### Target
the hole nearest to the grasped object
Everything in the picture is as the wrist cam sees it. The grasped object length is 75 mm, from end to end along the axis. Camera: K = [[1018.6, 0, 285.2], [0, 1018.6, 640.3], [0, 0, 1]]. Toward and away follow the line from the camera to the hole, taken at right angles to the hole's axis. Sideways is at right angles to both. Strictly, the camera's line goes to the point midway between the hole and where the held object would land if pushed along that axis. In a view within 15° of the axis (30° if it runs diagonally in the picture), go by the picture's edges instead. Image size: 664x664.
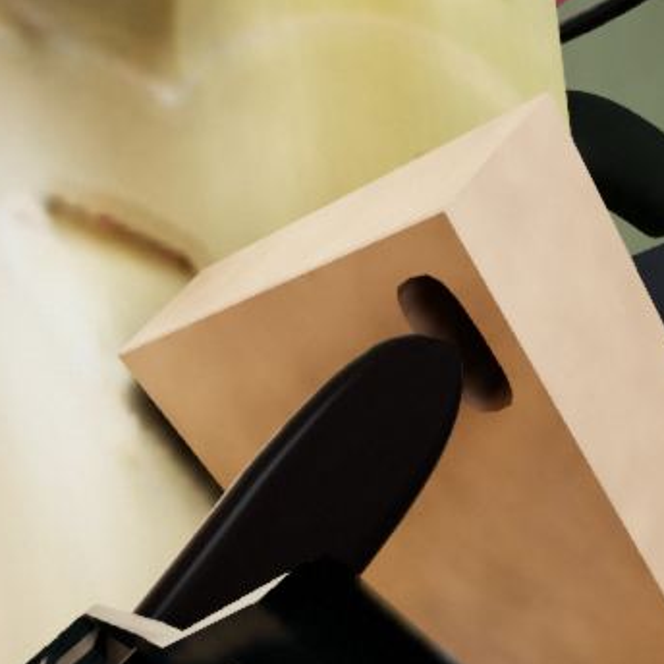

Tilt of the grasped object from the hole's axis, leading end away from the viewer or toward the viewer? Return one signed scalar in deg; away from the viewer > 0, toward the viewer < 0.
-9
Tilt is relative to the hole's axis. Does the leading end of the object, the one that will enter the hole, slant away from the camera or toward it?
toward
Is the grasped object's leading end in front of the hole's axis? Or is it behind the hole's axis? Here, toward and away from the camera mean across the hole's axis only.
in front
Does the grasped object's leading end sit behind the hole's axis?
no
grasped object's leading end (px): (443, 351)
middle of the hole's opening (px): (455, 346)
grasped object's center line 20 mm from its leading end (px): (327, 489)
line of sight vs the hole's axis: 48°
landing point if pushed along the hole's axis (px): (473, 313)
